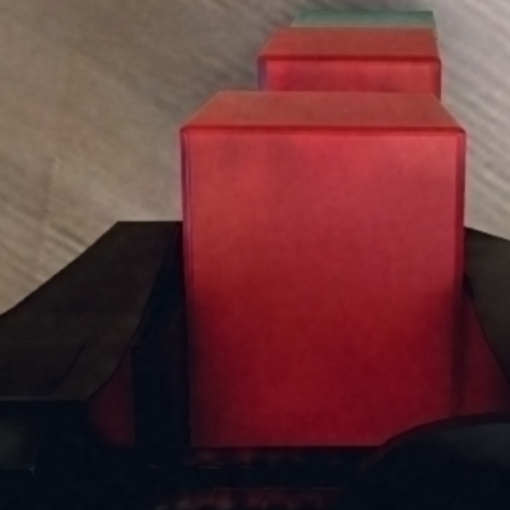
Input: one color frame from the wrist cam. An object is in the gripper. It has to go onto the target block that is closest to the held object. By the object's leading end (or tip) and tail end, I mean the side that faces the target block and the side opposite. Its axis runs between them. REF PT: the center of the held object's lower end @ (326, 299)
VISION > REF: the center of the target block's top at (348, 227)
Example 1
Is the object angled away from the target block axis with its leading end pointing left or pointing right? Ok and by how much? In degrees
left, 3°

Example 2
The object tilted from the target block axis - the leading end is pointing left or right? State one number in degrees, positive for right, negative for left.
-3

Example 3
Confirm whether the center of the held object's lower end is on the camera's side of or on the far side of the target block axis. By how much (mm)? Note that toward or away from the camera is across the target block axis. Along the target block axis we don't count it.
far side, 0.3 mm

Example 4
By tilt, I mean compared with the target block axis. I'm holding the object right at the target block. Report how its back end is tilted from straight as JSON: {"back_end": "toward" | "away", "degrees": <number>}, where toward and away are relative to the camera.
{"back_end": "toward", "degrees": 6}

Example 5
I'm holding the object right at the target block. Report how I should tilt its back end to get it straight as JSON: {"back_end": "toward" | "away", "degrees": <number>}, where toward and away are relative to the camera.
{"back_end": "away", "degrees": 6}

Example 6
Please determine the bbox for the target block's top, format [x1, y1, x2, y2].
[254, 57, 442, 381]

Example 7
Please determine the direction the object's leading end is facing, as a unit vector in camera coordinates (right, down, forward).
[-0.01, -0.18, 0.98]

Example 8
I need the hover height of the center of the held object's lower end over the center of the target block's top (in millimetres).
27.6 mm

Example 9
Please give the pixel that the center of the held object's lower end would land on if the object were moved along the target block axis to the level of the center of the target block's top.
(338, 227)

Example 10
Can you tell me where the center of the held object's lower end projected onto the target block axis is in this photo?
(338, 299)

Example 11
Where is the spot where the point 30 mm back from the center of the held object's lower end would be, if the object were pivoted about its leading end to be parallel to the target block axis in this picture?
(305, 424)
